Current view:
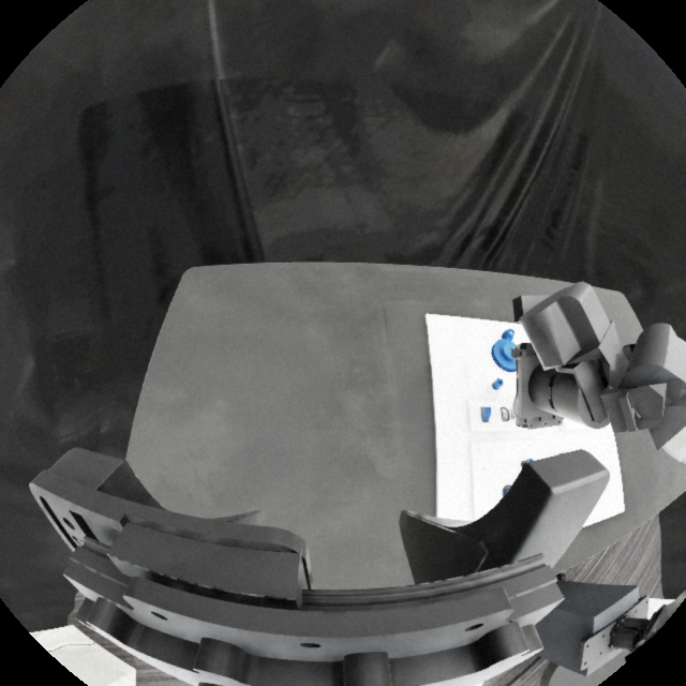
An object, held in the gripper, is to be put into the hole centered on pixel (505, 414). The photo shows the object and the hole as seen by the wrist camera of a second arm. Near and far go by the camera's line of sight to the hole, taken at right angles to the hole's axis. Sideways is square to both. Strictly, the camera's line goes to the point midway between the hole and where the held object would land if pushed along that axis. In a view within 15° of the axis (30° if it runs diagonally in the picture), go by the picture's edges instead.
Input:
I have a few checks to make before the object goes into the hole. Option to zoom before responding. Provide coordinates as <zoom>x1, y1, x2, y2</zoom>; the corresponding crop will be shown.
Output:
<zoom>450, 360, 560, 470</zoom>
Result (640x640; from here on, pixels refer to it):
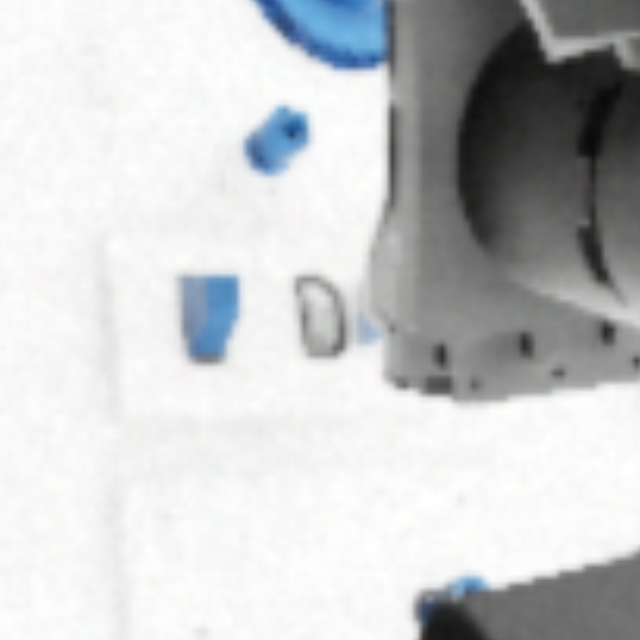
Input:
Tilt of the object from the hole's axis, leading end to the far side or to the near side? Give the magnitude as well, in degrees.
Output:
Can't tell exactly from this view: probably between 10° to the near side and 29° to the far side. A closer look or another angle would help.
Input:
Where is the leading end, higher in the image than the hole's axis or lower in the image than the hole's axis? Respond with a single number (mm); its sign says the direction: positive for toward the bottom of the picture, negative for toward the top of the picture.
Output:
7
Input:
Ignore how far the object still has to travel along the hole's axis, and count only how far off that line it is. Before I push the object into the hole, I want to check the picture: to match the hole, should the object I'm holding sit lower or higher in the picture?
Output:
higher
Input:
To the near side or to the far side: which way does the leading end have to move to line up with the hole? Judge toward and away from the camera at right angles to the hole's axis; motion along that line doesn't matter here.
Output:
near side
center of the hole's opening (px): (322, 316)
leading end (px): (371, 315)
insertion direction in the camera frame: [-0.03, 0.54, 0.84]
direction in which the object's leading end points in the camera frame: [0.18, 0.54, 0.82]
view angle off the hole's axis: 37°
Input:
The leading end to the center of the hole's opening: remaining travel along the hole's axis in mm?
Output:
Unclear from this far: probably 0 to 31 mm. A closer look would settle it.
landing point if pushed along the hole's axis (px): (364, 320)
